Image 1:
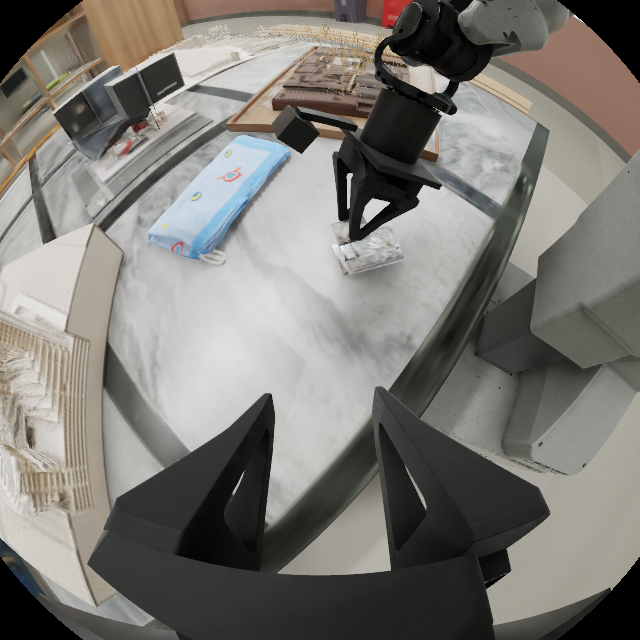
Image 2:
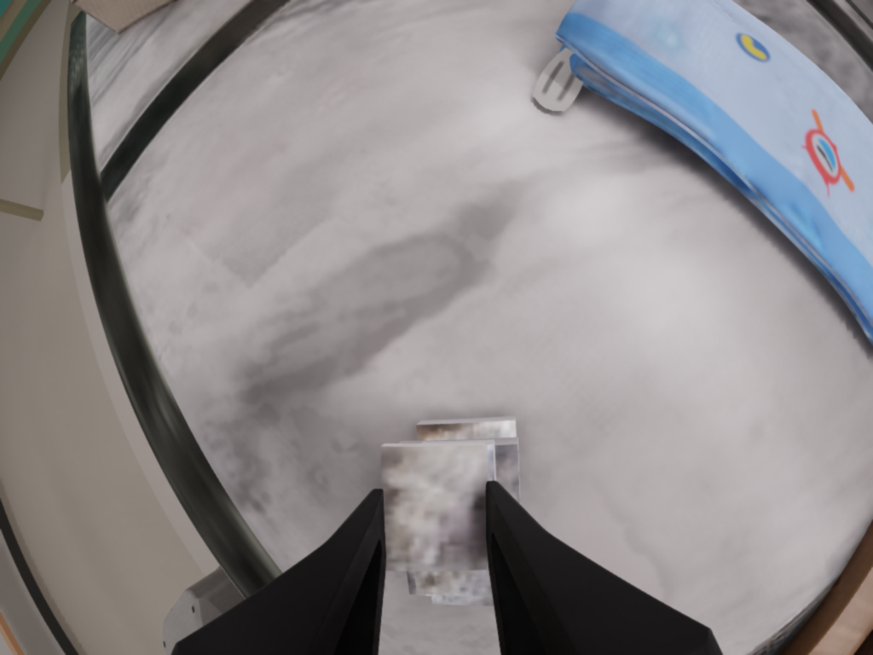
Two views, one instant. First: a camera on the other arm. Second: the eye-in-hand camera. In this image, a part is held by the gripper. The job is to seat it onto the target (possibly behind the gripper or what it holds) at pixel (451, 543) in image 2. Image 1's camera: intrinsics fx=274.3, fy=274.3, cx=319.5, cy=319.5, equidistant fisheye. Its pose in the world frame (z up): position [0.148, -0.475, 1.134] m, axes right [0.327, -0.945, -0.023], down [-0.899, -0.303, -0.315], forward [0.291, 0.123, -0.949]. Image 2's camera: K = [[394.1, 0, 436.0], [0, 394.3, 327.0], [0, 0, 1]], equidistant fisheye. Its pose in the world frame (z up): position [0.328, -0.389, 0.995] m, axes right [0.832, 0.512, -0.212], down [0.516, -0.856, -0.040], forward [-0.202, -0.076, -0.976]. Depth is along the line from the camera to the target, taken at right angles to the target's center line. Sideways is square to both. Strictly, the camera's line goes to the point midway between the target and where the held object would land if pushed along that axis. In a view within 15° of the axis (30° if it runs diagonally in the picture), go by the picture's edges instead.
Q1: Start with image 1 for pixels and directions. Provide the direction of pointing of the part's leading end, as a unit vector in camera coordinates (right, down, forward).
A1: [0.22, 0.47, 0.86]
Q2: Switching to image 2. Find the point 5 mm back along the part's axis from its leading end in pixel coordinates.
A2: (434, 508)
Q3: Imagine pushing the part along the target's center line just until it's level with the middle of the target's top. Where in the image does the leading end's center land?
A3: (450, 476)
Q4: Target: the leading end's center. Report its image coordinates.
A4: (434, 504)
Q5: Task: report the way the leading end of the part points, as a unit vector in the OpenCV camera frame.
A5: [0.00, 0.19, 0.98]
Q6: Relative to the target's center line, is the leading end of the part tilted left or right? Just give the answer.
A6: left
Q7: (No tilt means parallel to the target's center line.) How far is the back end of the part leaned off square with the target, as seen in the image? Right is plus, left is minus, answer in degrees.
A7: 8°
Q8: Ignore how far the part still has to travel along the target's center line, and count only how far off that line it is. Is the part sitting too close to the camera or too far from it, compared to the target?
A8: Too close
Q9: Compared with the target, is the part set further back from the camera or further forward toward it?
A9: Further forward
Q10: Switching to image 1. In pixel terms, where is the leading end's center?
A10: (351, 232)
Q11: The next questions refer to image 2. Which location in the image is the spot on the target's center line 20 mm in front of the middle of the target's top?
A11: (440, 569)
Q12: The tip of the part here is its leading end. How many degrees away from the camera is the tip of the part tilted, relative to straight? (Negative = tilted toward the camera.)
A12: 13°
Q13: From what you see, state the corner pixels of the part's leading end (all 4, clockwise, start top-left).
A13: (384, 443), (483, 442), (483, 559), (387, 560)
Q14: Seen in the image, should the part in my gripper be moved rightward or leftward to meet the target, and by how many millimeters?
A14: Rightward, 11 mm
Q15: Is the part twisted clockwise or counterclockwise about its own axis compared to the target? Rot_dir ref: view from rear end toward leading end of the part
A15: clockwise
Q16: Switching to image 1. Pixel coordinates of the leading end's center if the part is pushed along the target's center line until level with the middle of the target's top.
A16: (350, 245)
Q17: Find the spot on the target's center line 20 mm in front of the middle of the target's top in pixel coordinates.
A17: (374, 231)
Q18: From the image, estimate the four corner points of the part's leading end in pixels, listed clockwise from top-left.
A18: (332, 229), (363, 220), (372, 236), (339, 246)
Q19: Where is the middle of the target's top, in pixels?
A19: (372, 241)
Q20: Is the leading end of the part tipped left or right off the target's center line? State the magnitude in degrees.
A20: right, 13°
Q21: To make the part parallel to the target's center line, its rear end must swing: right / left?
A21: right
